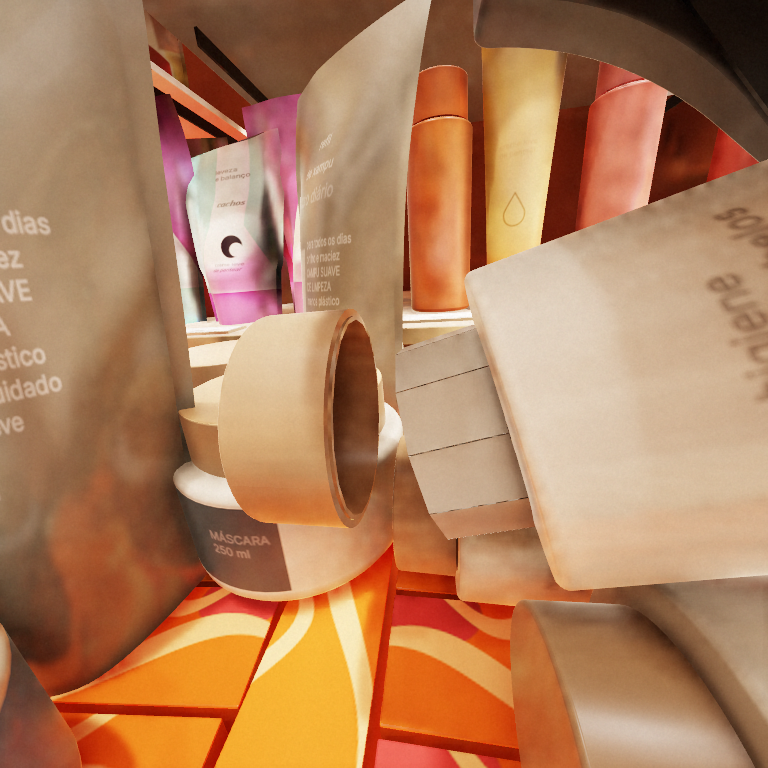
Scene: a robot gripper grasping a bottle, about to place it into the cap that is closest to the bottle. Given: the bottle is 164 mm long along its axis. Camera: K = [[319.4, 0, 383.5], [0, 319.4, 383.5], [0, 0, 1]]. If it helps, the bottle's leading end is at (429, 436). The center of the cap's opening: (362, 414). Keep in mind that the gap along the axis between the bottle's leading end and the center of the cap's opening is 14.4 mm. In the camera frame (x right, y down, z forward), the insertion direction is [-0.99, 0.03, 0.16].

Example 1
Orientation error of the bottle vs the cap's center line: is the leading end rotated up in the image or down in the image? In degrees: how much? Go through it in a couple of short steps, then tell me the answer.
Leading end at (429, 436)
50 mm back along its center line: (714, 369)
If it were straight, that would be at (697, 436)
The difference has a component of 64.8 px up in the image
At about 5.66 px/mm, that's 64.8 / 5.66 = 11.4 mm
Its tail end leans asin(11.4 / 50) = 13° that way, so its leading end points down in the image
Answer: Down, 13 degrees
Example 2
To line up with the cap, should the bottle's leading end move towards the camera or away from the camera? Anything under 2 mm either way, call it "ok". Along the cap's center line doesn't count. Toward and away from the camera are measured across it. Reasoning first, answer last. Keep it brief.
Leading end at (429, 436), cap at (362, 414)
Gap along the axis ≈ 14.4 mm
Pushed straight in, it lands at (363, 436)
Its miss has a component of 0.7 px away from the camera
Scale that way ≈ 1.03 px/mm
Offset = 0.7 / 1.03 = 0.7 mm
Answer: ok
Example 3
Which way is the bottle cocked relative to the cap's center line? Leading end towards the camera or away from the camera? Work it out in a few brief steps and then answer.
If it were straight, the bottle would be seen about 89° from end-on
It's seen about 79° from end-on
Its tail end leans 89 - 79 = 10° towards the camera, so its leading end points away from the camera
Answer: Away
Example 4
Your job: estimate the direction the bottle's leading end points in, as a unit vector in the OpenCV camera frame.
[-0.92, 0.27, 0.29]
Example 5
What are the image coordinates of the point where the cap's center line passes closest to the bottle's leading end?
(428, 413)
